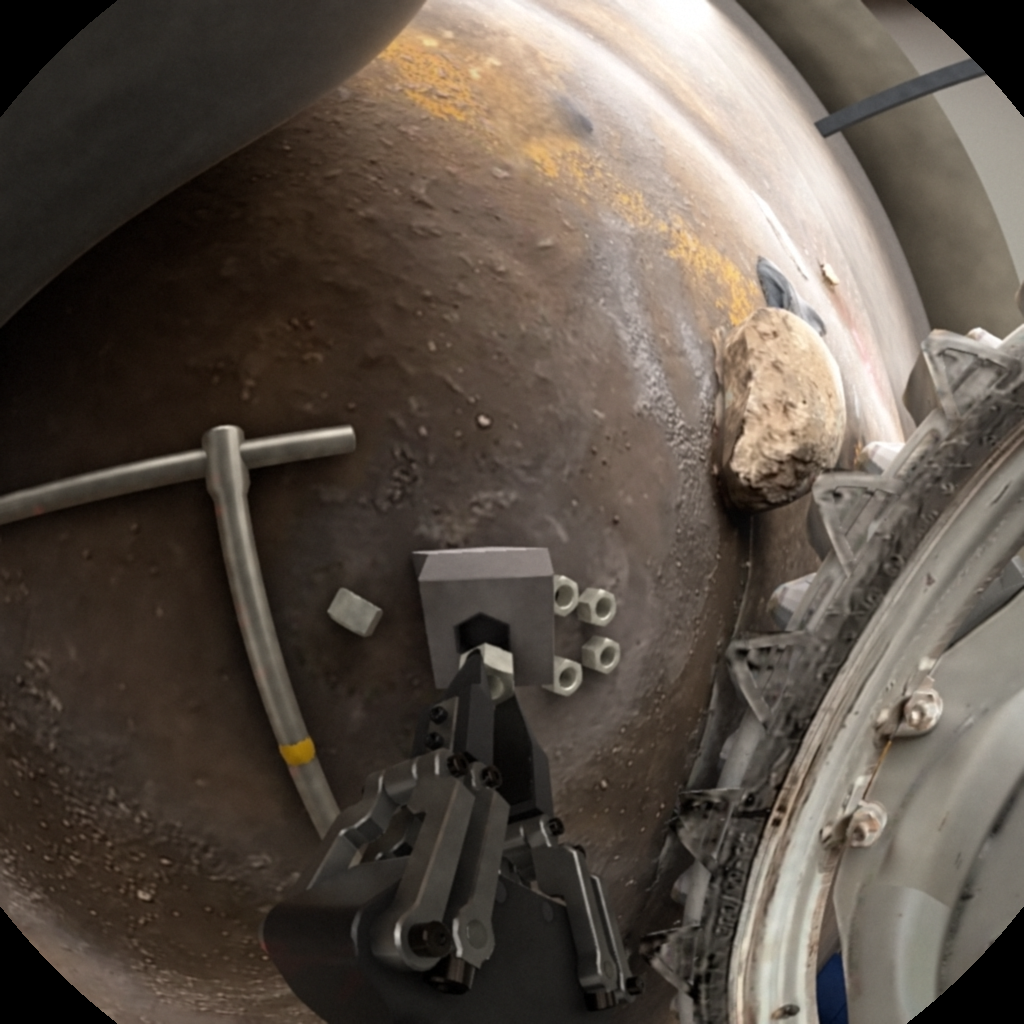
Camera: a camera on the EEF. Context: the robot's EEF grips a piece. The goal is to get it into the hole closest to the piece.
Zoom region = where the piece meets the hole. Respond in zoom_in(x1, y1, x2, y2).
zoom_in(410, 580, 550, 720)
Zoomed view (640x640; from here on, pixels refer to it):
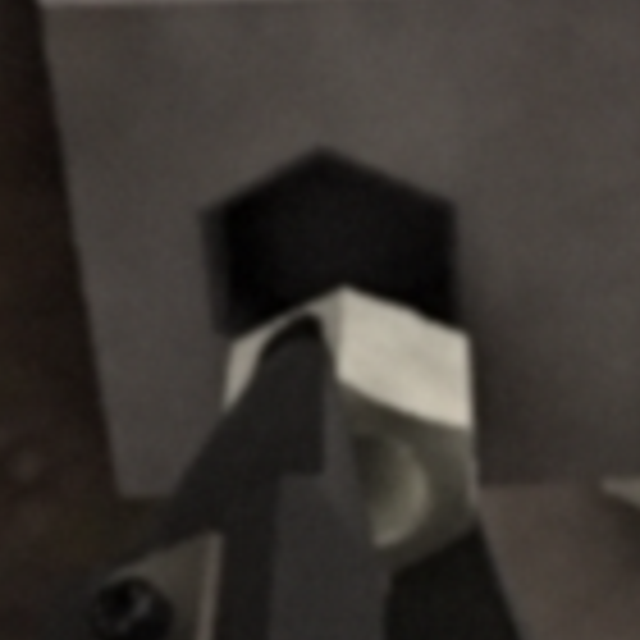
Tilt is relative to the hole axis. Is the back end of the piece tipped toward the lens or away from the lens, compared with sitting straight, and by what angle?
Away from the lens, 3°
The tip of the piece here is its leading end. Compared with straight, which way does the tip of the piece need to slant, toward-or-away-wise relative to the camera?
Away from the camera
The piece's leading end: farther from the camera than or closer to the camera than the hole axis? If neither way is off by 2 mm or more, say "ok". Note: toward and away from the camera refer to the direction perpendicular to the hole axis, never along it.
farther
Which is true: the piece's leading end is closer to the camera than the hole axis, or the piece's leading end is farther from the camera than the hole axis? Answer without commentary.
farther
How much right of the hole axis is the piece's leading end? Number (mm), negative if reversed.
2.6
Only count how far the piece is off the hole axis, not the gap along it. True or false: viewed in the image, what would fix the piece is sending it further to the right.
False
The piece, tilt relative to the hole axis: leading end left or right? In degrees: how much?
0 degrees
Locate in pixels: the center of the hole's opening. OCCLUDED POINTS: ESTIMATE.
(331,269)
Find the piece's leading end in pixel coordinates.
(355,382)
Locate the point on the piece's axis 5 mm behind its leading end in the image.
(353,419)
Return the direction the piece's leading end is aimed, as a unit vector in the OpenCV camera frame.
[-0.01, -0.35, 0.94]
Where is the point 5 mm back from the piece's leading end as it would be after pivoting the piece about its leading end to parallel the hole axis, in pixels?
(353,417)
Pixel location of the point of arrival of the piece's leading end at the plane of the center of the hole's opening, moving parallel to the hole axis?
(357,344)
